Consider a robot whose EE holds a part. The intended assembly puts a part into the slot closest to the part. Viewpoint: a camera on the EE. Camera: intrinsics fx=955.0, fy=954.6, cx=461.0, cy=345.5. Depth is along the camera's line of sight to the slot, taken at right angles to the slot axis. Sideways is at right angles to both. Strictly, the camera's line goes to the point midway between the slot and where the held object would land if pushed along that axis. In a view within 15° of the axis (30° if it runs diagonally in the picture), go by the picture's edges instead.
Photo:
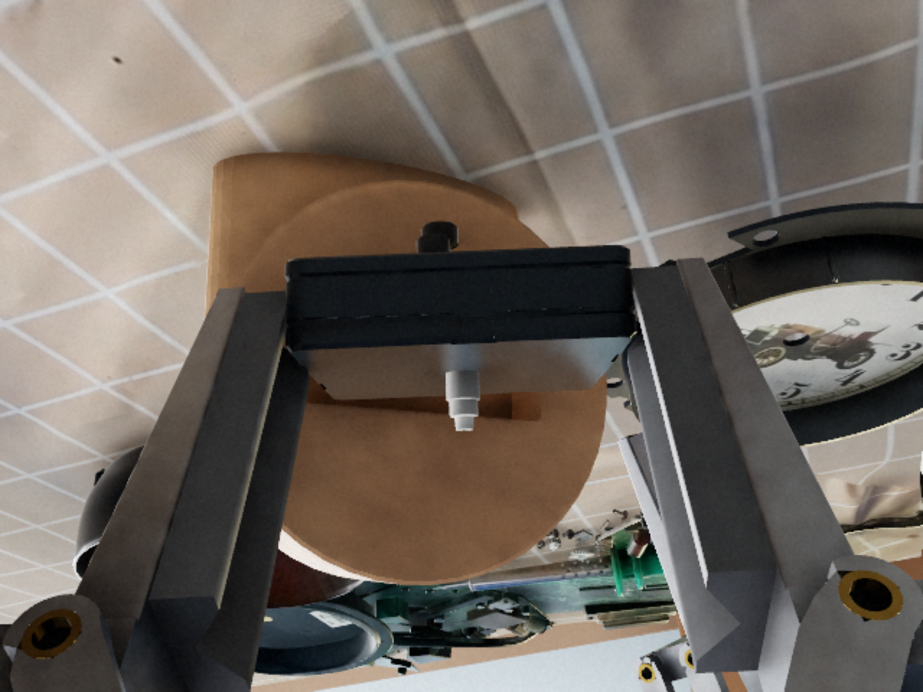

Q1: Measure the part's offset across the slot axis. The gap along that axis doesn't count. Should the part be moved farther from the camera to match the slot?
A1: No
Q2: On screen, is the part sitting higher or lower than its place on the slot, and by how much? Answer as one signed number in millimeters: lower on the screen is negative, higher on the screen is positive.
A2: -1.5 mm
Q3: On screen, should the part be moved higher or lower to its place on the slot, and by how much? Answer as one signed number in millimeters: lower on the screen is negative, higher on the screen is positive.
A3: +1.5 mm
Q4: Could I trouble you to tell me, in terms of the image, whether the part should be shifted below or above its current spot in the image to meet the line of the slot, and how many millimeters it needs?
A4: Above, 1.5 mm
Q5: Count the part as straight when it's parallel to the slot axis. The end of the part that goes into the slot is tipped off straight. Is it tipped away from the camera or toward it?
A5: away
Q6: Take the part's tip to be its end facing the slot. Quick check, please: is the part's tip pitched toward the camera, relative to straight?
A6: No
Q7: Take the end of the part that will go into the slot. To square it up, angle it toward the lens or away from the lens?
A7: Toward the lens
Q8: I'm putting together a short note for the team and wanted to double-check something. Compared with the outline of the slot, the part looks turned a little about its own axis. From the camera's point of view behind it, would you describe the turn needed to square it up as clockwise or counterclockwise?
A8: Clockwise
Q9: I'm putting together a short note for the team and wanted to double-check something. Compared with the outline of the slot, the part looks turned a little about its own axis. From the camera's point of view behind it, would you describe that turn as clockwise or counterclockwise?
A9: Counterclockwise
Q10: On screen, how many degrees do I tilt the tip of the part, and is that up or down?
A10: 10°, up
